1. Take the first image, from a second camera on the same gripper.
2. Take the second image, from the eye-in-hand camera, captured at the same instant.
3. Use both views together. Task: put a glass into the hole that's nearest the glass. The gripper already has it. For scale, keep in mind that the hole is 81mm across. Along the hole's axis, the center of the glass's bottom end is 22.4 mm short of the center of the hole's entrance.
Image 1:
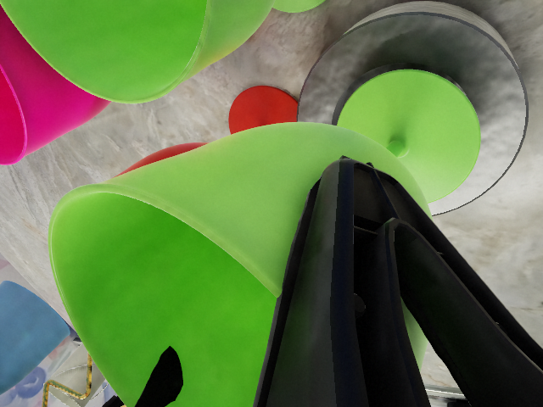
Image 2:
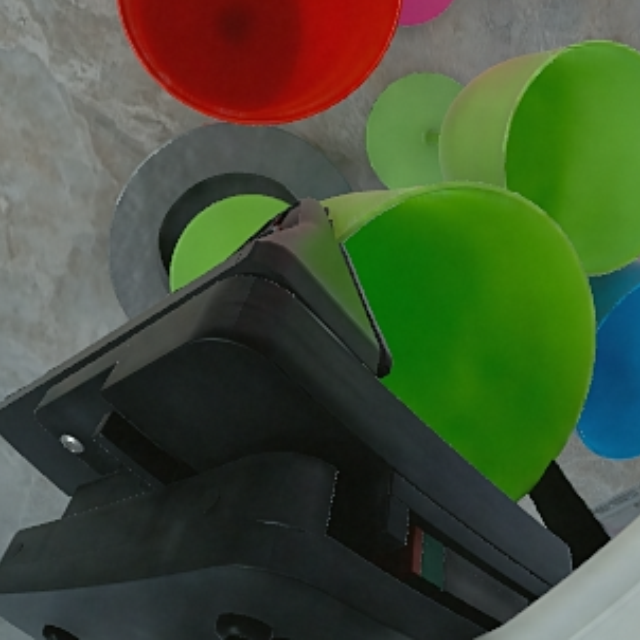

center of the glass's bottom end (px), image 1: (401, 142)
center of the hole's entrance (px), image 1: (397, 132)
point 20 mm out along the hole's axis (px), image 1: (392, 147)
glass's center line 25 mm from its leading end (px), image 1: (387, 156)
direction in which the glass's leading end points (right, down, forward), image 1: [0.54, -0.41, 0.73]
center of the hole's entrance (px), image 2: (239, 254)
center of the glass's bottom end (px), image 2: (251, 277)
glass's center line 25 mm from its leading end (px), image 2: (267, 284)
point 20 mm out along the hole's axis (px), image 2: (243, 265)
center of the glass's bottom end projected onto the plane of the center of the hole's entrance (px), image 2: (246, 264)
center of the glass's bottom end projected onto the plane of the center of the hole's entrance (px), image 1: (405, 126)
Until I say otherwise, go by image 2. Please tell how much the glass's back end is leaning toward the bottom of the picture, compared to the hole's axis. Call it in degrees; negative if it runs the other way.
-7
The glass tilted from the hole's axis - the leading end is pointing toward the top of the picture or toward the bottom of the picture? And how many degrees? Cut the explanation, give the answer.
7 degrees down
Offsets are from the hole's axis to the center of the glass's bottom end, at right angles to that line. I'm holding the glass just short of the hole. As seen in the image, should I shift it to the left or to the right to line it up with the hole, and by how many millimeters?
To the left, 3.5 mm
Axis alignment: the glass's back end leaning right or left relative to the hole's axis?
right
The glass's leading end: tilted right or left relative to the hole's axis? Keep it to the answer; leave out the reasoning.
left
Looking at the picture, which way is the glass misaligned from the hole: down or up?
Down
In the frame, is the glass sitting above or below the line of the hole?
Below
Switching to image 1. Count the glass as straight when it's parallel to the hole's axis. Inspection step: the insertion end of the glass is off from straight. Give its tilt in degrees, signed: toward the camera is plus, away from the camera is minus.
-6°
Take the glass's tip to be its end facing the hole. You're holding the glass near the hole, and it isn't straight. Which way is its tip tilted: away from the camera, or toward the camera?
away
